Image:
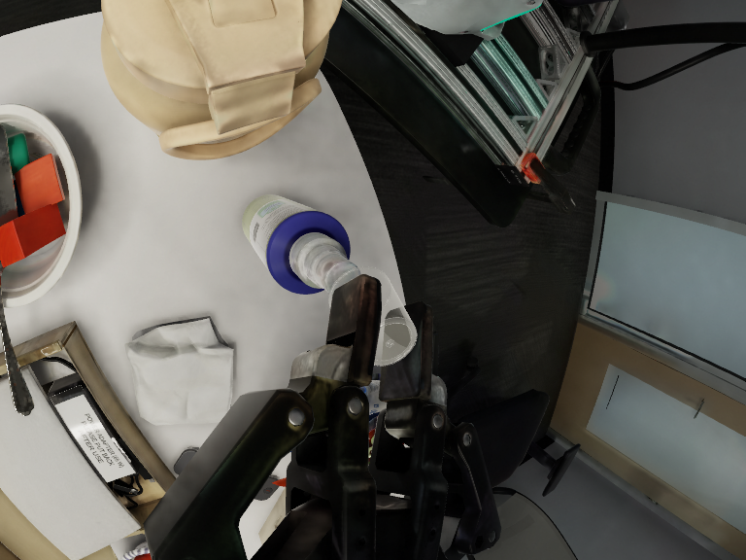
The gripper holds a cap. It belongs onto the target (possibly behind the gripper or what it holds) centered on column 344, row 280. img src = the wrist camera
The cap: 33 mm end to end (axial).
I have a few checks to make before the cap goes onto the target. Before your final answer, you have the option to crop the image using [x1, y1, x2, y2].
[280, 230, 430, 380]
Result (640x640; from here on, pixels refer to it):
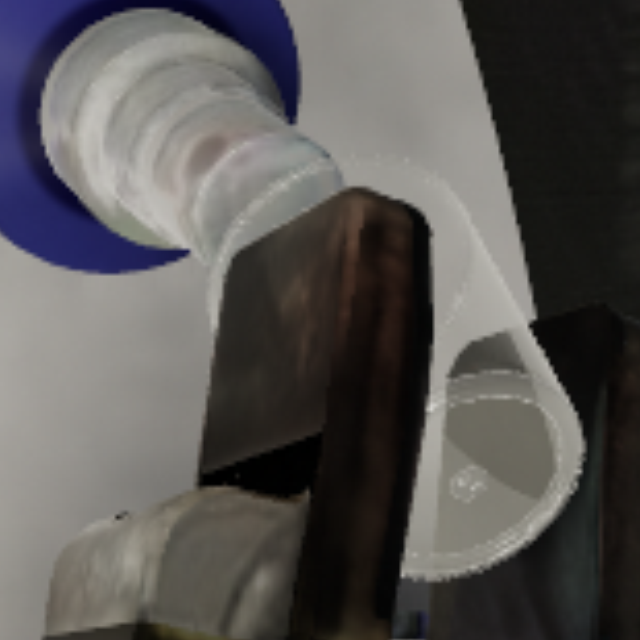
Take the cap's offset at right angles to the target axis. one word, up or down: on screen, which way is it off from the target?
down
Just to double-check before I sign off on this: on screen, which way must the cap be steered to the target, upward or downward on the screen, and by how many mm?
Upward, 2 mm
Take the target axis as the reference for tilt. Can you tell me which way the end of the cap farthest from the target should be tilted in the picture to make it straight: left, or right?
Right
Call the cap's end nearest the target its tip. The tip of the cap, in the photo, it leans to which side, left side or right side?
right
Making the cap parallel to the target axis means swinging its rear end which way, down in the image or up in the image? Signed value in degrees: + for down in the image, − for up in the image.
-10
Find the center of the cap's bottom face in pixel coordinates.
(343, 278)
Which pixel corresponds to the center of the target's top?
(273, 215)
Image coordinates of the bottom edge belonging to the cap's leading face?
(337, 392)
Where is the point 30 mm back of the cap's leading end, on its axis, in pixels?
(457, 463)
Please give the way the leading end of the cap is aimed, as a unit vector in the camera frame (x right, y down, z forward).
[-0.34, -0.47, 0.81]
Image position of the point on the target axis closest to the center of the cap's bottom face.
(333, 261)
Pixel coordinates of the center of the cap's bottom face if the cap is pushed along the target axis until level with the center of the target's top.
(283, 230)
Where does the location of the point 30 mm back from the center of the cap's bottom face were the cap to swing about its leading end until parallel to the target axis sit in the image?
(497, 399)
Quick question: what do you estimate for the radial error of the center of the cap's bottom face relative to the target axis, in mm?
2 mm
